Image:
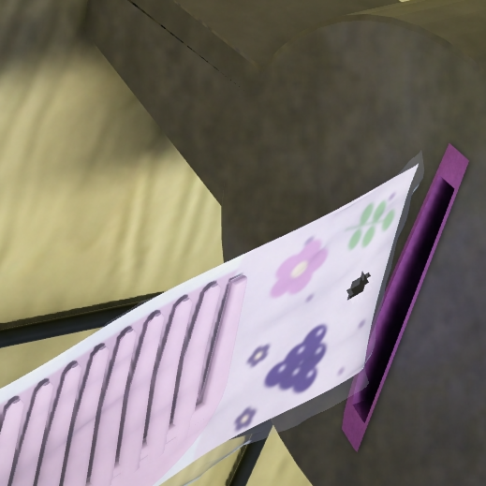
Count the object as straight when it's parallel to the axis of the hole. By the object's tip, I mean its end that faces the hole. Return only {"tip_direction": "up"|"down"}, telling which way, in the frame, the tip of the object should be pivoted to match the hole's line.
{"tip_direction": "down"}
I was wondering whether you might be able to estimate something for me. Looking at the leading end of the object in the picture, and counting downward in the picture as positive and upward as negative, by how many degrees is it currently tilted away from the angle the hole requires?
-10°
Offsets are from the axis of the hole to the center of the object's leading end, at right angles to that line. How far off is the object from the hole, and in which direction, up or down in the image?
6.4 mm up
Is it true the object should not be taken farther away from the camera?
No
